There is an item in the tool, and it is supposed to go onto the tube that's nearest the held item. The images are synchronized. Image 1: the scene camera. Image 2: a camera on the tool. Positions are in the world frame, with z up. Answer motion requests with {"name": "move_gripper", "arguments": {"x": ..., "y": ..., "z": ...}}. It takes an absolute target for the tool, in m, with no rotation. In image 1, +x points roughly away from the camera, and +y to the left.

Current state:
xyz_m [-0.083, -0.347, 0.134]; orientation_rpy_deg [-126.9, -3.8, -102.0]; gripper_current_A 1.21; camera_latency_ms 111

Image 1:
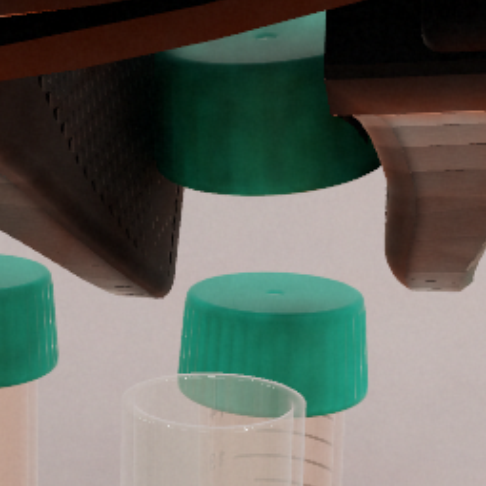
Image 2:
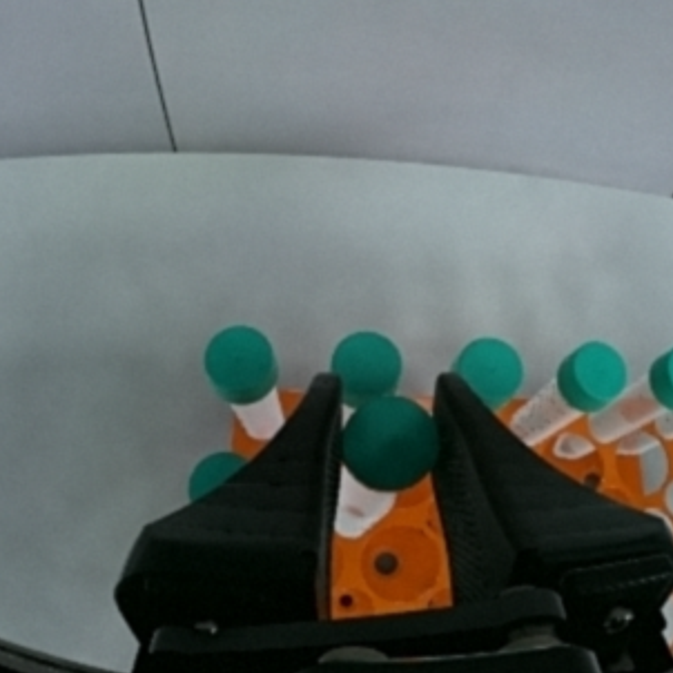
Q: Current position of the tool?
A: [-0.083, -0.347, 0.134]

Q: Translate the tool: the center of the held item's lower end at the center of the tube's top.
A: {"name": "move_gripper", "arguments": {"x": -0.089, "y": -0.342, "z": 0.113}}

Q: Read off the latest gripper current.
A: 1.21 A
